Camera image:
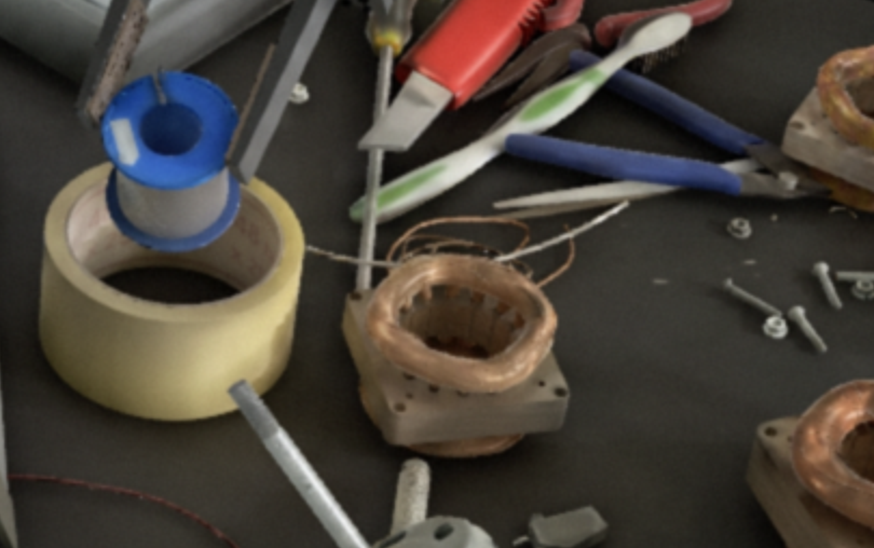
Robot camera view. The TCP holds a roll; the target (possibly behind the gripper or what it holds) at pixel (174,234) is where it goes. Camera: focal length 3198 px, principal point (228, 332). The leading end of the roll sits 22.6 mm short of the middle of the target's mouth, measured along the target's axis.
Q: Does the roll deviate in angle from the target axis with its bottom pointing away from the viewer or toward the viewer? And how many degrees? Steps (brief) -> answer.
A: If it were straight, the roll would be seen about 51° from end-on
It's seen about 33° from end-on
Its top leans 51 - 33 = 18° toward the viewer, so its bottom points away from the viewer
Final answer: 18° away
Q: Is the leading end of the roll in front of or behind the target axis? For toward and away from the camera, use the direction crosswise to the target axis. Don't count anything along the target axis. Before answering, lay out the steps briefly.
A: Bottom at (172, 195), target at (174, 234)
Gap along the axis ≈ 22.6 mm
Pushed straight in, it lands at (168, 242)
Its miss has a component of 8.1 px toward the viewer
Scale that way ≈ 1.71 px/mm
Offset = 8.1 / 1.71 = 4.7 mm
Final answer: in front
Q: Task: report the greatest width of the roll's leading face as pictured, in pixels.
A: 135
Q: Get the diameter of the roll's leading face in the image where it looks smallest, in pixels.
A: 113
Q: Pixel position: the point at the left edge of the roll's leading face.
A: (105, 191)
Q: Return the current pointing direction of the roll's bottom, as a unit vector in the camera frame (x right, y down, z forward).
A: [0.00, 0.50, 0.86]
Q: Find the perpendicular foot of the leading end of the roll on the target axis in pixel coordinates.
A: (179, 188)
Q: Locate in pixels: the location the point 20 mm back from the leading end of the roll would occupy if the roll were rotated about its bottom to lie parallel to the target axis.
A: (177, 153)
